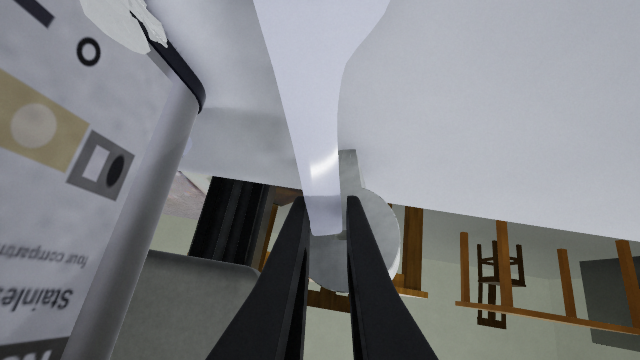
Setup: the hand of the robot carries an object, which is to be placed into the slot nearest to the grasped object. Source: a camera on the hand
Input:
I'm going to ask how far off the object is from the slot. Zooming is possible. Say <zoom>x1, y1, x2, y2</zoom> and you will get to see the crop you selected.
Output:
<zoom>280, 150, 420, 290</zoom>
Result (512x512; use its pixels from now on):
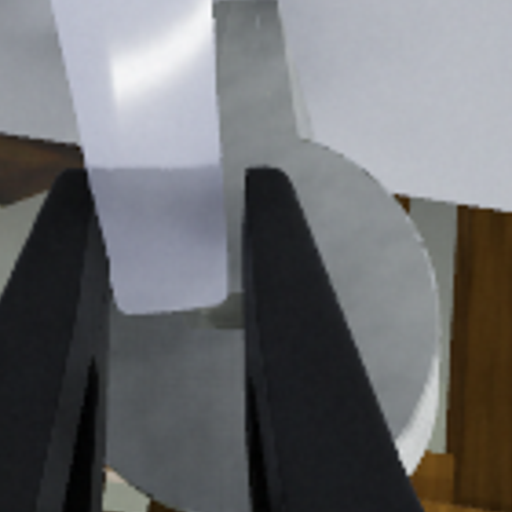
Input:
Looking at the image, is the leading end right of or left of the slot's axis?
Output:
Left
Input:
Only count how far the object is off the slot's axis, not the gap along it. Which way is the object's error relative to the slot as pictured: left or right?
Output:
Left
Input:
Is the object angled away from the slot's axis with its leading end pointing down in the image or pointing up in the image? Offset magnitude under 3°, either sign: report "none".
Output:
Down
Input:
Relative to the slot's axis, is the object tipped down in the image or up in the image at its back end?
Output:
Up
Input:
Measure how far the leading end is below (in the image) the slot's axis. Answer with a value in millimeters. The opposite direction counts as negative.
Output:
3
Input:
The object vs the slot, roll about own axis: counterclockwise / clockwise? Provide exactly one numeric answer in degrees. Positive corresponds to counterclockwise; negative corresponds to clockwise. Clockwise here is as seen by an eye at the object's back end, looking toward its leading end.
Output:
9
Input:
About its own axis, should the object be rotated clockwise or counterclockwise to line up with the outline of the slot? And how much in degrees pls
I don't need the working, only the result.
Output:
Clockwise, 9°
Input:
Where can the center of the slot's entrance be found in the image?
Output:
x=236, y=311
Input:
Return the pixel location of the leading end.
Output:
x=171, y=304
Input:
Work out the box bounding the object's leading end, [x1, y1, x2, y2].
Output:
[127, 290, 216, 317]
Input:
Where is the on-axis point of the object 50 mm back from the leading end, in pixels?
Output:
x=162, y=95
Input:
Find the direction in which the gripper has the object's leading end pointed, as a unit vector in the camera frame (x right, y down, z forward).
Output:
[0.04, 0.46, 0.89]
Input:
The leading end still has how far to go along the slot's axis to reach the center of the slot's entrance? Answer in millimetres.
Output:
17 mm
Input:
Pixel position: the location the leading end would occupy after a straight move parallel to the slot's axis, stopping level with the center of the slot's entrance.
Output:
x=202, y=334
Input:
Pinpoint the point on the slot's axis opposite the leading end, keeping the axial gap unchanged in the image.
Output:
x=210, y=278
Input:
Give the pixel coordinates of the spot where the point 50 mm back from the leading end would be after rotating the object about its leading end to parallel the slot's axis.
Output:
x=12, y=150
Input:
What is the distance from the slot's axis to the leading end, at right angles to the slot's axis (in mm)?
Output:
5 mm
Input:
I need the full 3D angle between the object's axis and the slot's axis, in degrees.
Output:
13°
